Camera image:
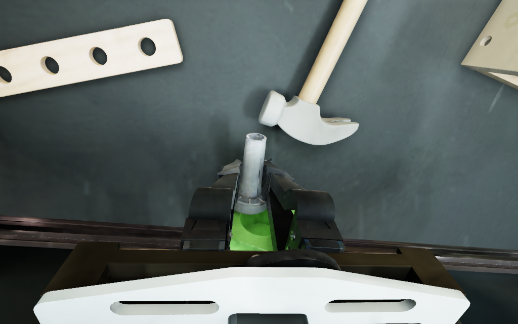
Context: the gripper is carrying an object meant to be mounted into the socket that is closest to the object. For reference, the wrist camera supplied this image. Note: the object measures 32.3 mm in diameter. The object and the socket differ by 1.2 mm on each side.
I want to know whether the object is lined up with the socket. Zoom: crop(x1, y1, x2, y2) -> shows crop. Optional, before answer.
crop(180, 130, 320, 270)
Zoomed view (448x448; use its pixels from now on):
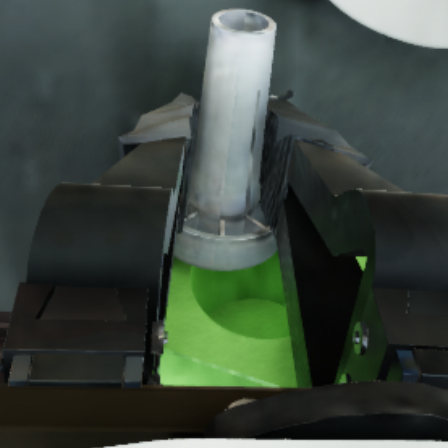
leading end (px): [218, 230]
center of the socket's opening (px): [263, 275]
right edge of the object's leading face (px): [282, 238]
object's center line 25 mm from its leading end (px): [228, 144]
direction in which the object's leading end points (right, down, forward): [-0.12, 0.87, 0.48]
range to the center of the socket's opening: 19.5 cm
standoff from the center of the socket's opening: 3.4 mm
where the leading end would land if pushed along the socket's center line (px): [218, 239]

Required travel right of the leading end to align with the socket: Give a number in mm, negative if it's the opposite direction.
11.5

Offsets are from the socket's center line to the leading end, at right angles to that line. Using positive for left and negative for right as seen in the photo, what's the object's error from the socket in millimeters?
+11.5 mm

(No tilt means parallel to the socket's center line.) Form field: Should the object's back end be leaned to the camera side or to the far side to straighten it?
The back end should be leaned 12° to the camera side.

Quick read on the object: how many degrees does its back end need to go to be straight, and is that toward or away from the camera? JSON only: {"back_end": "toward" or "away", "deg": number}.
{"back_end": "toward", "deg": 12}

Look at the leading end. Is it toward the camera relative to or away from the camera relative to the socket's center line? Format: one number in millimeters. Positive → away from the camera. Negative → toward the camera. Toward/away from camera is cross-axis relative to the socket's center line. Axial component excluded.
10.0
